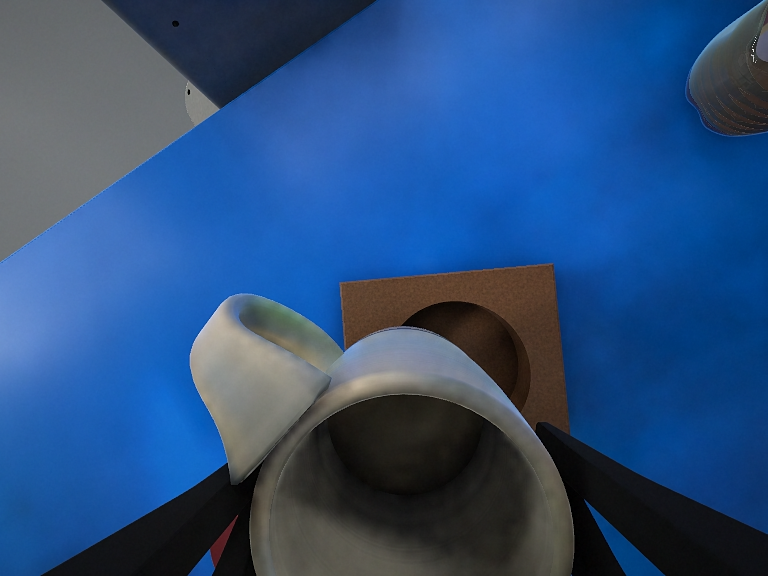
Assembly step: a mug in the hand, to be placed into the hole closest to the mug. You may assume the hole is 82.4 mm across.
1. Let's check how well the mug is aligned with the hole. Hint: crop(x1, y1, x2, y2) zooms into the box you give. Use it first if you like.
crop(150, 136, 590, 576)
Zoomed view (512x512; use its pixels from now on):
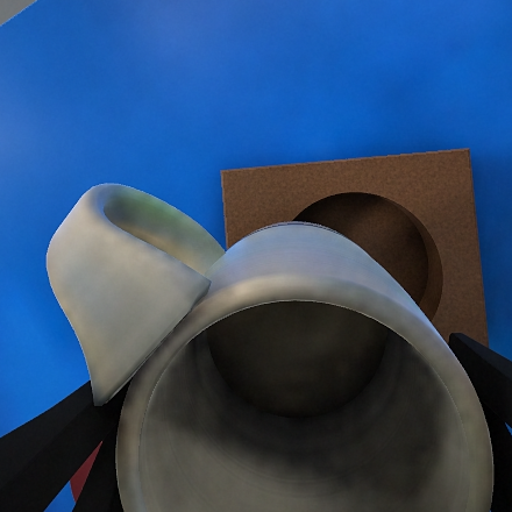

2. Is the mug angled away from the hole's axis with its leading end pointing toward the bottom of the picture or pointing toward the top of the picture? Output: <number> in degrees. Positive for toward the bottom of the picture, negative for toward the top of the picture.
1

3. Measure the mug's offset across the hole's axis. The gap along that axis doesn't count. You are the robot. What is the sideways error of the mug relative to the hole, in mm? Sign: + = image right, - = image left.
-28.6 mm

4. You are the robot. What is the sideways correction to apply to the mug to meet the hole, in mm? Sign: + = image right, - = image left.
+28.6 mm

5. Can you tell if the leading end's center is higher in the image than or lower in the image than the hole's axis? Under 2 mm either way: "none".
Lower

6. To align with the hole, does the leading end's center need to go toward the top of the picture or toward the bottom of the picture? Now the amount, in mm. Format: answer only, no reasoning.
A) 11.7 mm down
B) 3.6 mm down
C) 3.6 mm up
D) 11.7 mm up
D

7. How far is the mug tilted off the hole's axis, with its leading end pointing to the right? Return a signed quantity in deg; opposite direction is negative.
-5

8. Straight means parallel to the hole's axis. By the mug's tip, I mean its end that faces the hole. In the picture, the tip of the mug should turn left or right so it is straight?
right
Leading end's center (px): [295, 311]
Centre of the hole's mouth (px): [355, 275]
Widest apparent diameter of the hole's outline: 172 px
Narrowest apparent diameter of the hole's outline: 165 px
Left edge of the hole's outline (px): [272, 273]
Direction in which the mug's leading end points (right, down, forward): [0.03, 0.04, 1.00]
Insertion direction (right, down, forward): [0.11, 0.02, 0.99]

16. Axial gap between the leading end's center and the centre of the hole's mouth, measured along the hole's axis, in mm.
Can't tell exactly when looking along the axis: probably 6 to 27 mm. A look from the side would help.
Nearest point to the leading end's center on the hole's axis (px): [360, 287]
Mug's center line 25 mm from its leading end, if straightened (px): [291, 332]
